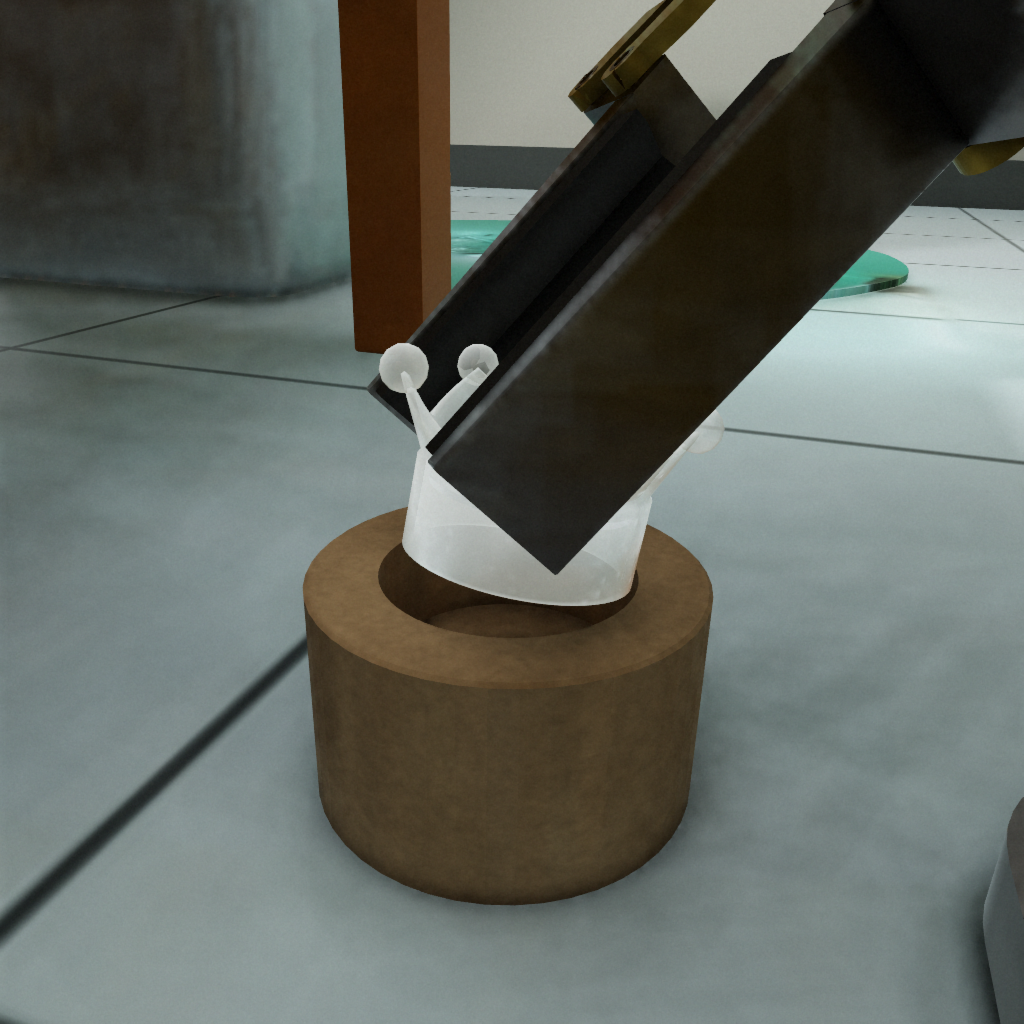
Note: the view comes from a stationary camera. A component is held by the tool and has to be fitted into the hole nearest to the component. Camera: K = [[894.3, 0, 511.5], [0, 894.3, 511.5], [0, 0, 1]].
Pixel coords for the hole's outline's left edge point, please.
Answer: (379, 567)
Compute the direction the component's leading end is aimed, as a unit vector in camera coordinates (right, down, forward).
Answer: [-0.19, 0.95, 0.25]
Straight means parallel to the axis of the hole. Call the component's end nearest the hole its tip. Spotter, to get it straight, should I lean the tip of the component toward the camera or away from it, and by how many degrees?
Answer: Away from the camera, 8°
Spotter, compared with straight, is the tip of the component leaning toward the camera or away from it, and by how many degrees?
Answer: Toward the camera, 8°
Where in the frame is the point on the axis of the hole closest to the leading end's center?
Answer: (509, 544)
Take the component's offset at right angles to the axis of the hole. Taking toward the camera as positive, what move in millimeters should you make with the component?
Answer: -6.3 mm
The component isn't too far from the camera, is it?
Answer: No, it isn't.
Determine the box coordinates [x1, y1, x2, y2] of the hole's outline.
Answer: [378, 518, 638, 637]
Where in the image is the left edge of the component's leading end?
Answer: (402, 538)
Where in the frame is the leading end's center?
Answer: (517, 560)
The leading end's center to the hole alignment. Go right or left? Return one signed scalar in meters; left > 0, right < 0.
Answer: 0.0014
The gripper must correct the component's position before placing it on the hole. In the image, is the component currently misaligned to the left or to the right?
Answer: To the right
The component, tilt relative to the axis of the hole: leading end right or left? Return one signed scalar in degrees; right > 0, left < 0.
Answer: -10
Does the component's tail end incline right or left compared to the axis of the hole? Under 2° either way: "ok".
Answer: Right
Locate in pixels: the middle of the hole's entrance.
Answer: (508, 570)
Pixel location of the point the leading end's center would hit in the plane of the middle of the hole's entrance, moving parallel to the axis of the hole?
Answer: (516, 587)
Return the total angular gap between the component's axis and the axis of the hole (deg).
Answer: 13°
